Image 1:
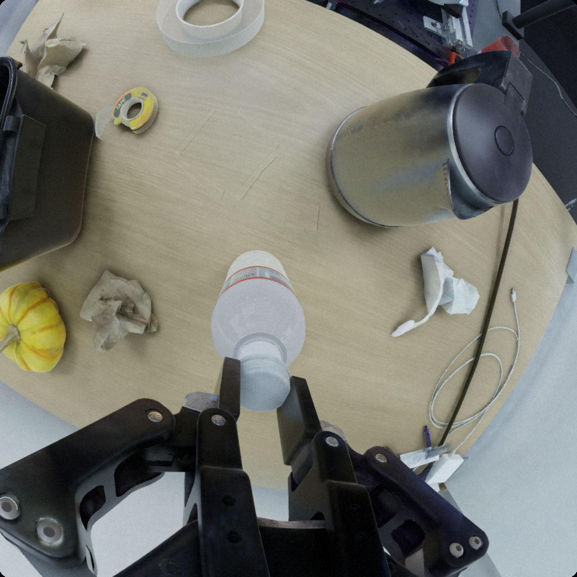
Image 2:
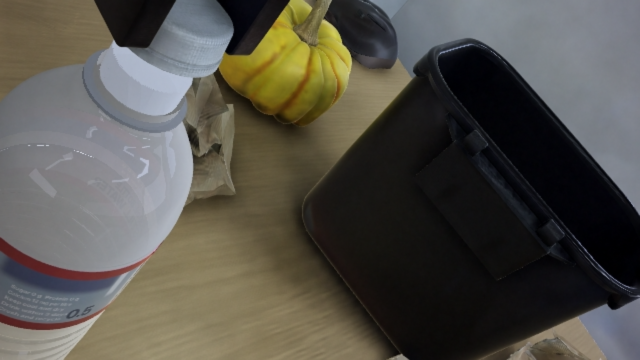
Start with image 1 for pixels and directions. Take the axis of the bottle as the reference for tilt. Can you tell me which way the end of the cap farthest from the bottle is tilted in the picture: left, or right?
Left
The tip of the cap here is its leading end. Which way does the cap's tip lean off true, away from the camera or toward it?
Toward
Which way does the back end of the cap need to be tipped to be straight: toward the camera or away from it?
The back end needs to be tipped toward the camera.
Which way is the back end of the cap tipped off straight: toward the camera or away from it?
The back end is tipped away from the camera.
